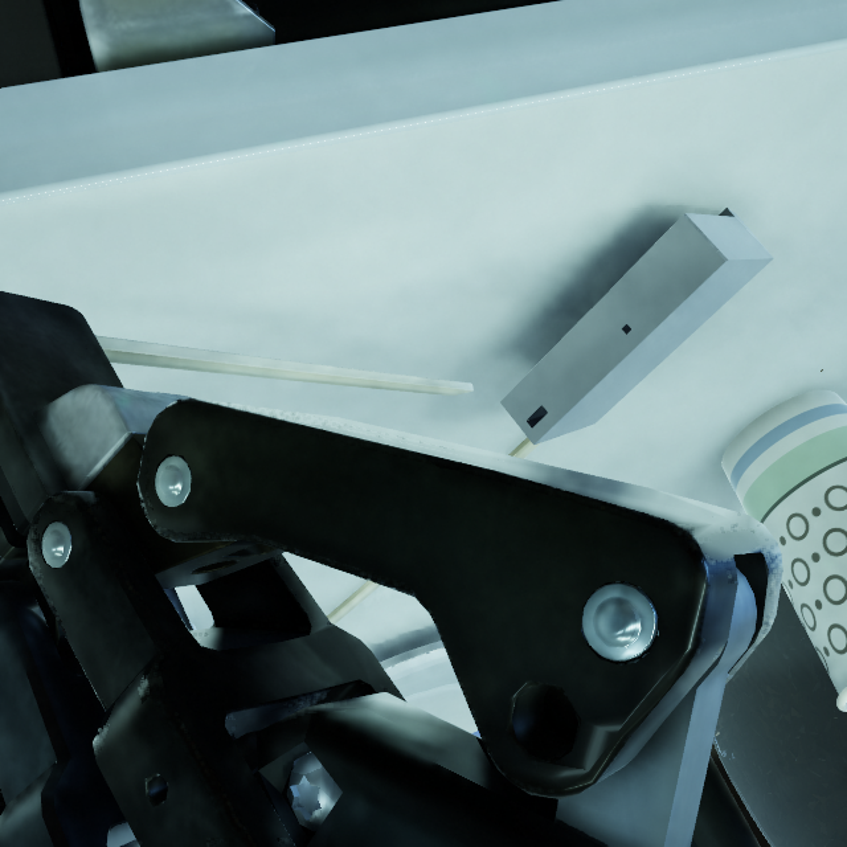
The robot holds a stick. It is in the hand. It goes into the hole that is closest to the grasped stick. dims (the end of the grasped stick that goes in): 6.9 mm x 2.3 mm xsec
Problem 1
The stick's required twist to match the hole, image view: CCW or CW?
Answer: CCW

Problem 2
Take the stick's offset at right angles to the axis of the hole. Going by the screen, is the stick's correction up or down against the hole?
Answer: The correction is down on the screen.

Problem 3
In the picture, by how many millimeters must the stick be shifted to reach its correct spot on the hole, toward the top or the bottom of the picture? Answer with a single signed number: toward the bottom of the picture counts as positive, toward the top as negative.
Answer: +13.1 mm

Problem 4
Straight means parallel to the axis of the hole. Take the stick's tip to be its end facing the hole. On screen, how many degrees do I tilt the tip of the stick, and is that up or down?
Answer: 8°, up

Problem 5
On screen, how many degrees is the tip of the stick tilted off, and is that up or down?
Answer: 8°, down

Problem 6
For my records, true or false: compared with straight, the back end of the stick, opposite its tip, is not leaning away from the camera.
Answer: True
